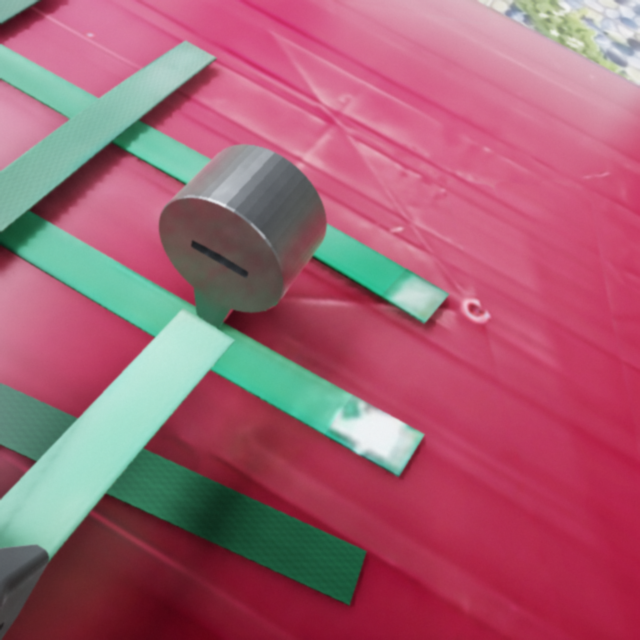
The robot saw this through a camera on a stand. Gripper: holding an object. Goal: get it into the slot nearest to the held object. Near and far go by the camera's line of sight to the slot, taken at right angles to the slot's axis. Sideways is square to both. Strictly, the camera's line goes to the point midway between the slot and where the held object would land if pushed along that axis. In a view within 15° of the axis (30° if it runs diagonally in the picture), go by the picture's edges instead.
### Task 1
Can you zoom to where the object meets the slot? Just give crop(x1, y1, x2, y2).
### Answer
crop(10, 120, 380, 490)
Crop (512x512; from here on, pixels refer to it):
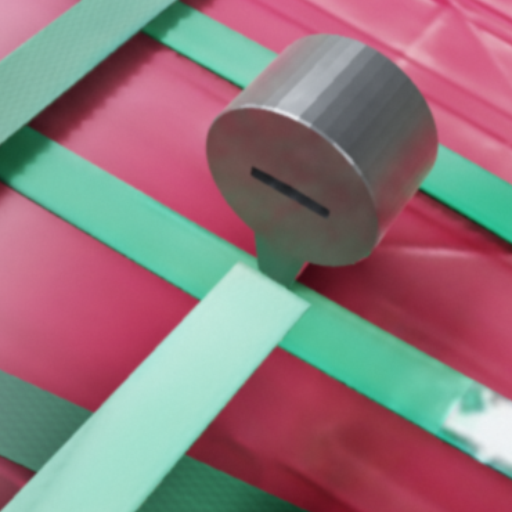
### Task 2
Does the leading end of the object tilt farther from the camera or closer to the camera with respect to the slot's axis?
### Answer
farther
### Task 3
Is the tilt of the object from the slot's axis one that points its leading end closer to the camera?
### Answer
no
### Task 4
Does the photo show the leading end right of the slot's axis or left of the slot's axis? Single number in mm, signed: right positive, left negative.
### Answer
+9
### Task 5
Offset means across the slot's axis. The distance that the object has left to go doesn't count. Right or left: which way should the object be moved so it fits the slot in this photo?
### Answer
left
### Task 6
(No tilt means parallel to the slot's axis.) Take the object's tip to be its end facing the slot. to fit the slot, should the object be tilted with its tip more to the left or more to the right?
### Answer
left
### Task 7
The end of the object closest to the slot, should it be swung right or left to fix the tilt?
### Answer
It should be swung left.
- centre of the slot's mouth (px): (290, 191)
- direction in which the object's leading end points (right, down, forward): [0.44, -0.61, 0.66]
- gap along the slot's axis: 22 mm
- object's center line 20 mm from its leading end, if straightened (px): (213, 360)
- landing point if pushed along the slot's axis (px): (333, 210)
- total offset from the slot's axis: 10 mm
